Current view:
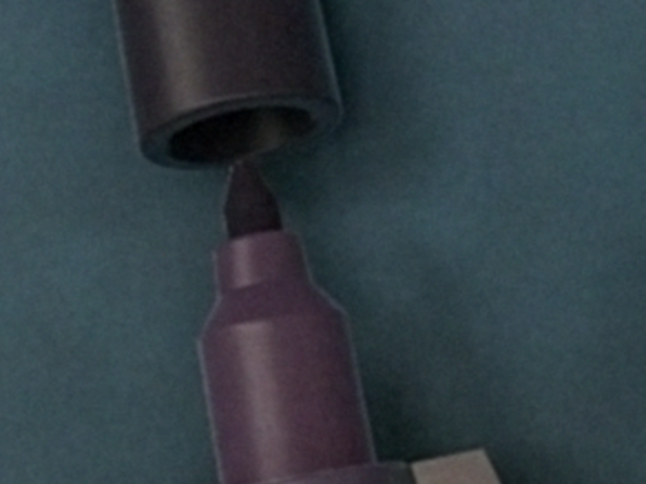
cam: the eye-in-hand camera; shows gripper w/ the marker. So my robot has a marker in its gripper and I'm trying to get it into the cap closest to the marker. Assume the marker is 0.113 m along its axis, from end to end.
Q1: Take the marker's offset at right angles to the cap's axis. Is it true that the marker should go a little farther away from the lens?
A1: Yes
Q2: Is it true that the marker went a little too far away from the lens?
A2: No
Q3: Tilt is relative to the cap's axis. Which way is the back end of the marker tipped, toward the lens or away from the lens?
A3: Away from the lens
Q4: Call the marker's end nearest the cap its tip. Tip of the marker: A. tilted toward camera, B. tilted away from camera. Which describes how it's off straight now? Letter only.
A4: A
